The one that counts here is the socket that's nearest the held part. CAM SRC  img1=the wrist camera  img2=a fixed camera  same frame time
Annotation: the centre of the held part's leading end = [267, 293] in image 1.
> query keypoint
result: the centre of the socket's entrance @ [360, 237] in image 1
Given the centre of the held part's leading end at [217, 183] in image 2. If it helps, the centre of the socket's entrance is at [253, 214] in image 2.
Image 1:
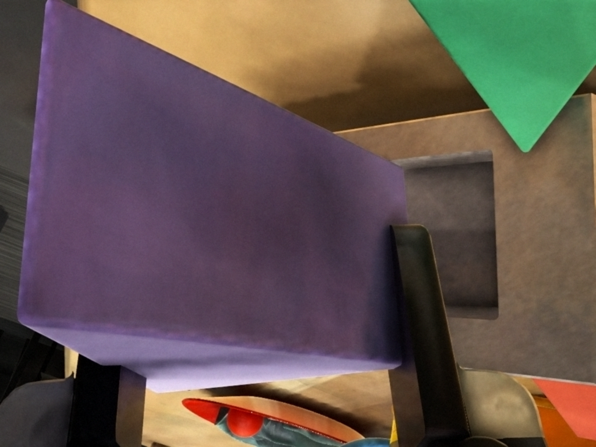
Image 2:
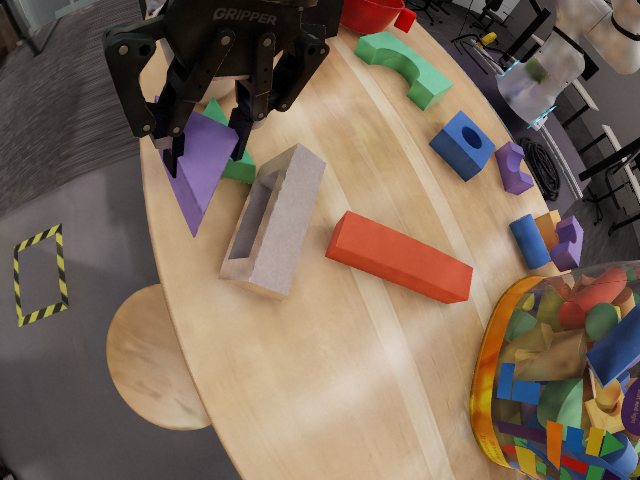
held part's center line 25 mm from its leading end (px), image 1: [177, 276]
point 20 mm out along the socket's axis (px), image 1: [312, 238]
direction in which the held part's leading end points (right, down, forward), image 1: [0.66, 0.20, 0.73]
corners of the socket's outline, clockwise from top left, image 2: [257, 181], [281, 167], [248, 257], [227, 259]
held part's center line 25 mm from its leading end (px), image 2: [186, 169]
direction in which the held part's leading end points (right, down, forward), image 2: [0.83, 0.37, 0.41]
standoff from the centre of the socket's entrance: 39.0 mm
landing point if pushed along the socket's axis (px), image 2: [261, 208]
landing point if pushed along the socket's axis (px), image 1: [370, 281]

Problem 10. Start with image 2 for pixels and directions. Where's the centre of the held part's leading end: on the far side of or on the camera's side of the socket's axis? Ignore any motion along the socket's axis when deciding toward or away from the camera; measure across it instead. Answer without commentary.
camera's side

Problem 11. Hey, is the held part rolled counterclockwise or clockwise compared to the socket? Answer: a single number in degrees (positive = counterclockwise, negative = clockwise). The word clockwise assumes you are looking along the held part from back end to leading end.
11

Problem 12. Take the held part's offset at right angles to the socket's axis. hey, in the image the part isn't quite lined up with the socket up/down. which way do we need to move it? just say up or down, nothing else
down

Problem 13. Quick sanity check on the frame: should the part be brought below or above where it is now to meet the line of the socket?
Below

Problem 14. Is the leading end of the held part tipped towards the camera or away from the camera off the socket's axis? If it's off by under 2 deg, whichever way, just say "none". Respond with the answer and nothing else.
towards

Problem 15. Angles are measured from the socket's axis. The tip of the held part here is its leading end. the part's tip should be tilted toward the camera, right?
no

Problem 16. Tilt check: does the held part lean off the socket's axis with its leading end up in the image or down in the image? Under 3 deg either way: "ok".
up

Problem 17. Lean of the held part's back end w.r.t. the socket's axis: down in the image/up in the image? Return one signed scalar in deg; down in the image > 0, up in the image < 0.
5

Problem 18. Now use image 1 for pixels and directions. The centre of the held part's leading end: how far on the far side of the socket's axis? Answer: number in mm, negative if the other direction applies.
-2.1

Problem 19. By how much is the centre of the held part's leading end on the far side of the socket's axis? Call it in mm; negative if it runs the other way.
-2.1
